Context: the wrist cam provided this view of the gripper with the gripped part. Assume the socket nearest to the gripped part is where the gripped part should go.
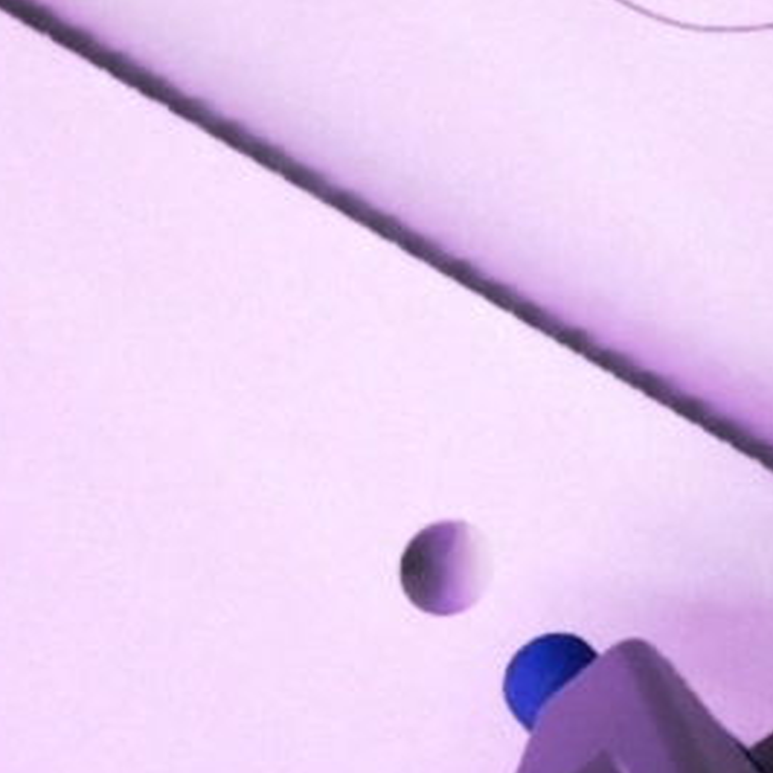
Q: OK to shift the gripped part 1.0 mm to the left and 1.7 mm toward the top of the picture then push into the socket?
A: Yes. It's already straight, so go ahead.
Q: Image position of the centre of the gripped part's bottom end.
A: (550, 678)
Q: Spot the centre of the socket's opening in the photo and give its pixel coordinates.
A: (449, 567)
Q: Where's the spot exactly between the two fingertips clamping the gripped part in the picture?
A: (682, 707)
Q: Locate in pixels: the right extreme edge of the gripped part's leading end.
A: (598, 672)
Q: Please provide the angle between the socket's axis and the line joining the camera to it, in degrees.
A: 22
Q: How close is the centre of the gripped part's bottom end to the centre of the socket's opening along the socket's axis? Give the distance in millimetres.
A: 26.3 mm
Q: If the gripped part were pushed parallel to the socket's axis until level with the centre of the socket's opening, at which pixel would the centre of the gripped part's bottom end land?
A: (459, 584)
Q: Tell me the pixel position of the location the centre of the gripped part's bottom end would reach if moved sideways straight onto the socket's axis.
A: (538, 659)
